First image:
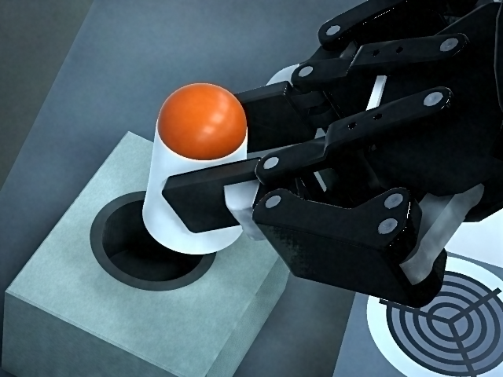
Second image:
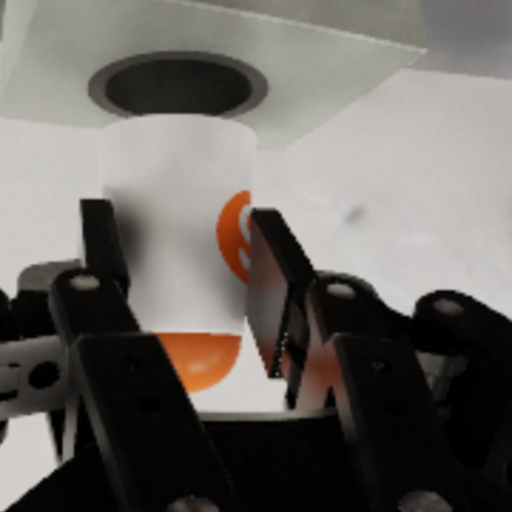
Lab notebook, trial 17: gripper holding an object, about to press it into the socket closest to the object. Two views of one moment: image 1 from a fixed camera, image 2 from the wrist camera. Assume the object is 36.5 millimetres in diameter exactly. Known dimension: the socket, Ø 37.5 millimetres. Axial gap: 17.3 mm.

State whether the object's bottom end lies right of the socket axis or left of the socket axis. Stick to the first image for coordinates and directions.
Right
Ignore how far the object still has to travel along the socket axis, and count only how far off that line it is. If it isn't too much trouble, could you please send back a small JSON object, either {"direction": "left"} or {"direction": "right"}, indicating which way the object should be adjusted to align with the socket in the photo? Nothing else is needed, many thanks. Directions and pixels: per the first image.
{"direction": "left"}
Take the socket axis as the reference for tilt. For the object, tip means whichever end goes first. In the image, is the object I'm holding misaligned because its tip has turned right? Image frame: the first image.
Yes
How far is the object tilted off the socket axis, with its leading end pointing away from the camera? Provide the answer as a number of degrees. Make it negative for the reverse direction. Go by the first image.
0
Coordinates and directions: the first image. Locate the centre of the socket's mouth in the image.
[153, 239]
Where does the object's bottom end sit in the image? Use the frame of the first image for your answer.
[194, 214]
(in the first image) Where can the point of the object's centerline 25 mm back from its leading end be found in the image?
[198, 166]
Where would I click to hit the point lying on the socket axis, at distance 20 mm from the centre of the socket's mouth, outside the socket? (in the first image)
[159, 204]
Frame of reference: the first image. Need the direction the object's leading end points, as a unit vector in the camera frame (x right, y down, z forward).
[-0.08, 0.66, 0.75]
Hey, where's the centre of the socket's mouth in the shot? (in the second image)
[178, 91]
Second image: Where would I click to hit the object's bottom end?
[177, 138]
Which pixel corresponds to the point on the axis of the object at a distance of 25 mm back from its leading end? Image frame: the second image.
[175, 247]
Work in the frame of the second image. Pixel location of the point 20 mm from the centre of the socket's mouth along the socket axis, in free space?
[178, 167]
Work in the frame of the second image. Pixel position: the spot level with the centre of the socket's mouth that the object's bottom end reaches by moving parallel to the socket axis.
[176, 70]
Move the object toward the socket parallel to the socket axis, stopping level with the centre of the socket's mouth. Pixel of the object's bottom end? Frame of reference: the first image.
[188, 244]
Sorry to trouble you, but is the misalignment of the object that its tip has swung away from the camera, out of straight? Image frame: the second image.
No
